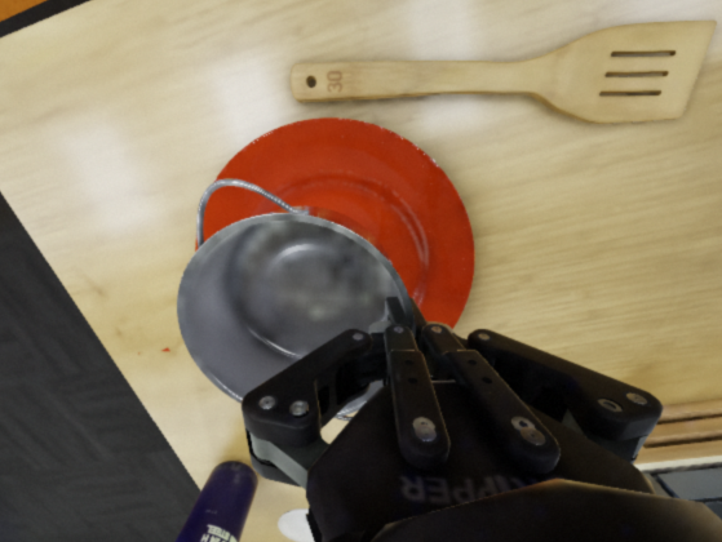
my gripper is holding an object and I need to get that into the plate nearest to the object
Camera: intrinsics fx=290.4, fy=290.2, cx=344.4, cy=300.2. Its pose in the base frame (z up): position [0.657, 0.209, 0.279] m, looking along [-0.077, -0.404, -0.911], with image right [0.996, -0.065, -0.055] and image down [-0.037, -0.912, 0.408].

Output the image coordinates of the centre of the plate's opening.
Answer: (332, 278)
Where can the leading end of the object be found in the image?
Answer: (311, 291)
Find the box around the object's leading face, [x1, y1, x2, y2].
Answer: [233, 211, 390, 356]
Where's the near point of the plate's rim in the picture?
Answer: (383, 133)
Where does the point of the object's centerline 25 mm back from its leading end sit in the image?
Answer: (305, 308)
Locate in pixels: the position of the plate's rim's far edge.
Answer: (296, 377)
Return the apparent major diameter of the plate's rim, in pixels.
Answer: 272
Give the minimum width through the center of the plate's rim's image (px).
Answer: 257
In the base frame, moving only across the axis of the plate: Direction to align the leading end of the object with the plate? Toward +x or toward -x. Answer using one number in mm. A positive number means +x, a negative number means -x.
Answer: 5.7
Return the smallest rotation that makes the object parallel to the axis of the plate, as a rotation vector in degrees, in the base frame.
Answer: [-1, 0, 0]
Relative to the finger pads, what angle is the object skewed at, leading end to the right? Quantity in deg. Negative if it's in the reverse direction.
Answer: 4
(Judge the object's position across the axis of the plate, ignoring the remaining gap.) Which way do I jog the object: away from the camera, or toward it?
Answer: away
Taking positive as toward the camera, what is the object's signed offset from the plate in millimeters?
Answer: +13.3 mm
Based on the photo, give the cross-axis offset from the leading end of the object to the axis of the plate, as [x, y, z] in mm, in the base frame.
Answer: [5.7, -16.9, 0.0]
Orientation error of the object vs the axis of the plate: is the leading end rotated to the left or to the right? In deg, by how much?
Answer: 1° left
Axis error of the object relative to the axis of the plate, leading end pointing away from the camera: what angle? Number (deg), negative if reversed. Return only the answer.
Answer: -1
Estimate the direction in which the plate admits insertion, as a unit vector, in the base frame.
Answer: [0.00, 0.00, -1.00]
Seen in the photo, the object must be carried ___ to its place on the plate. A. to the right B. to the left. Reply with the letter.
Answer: A
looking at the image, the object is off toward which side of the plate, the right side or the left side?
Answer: the left side
